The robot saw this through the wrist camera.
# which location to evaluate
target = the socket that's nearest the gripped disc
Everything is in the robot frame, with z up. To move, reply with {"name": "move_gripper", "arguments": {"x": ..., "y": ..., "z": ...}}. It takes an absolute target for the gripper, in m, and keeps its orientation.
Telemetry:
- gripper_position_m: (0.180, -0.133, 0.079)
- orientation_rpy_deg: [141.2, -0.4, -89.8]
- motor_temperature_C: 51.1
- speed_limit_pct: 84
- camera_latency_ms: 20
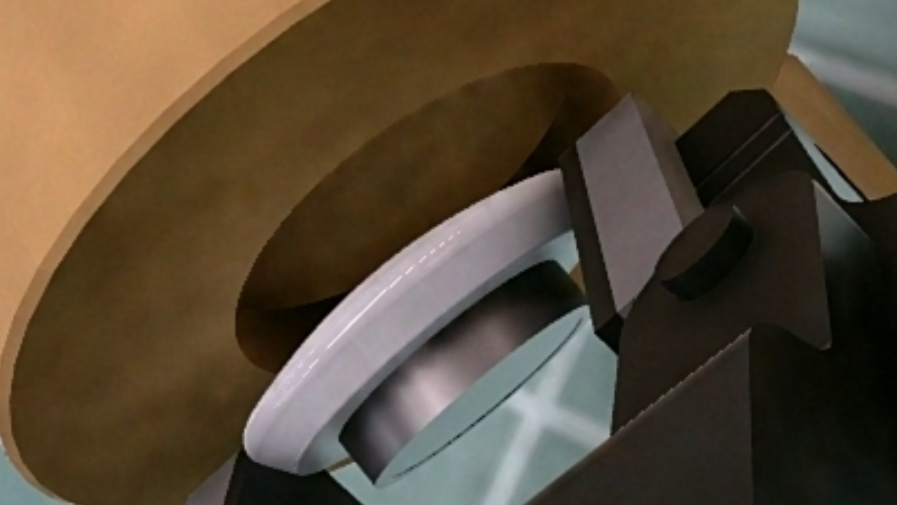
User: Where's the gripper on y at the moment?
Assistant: -0.133

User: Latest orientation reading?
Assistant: [141.2, -0.4, -89.8]
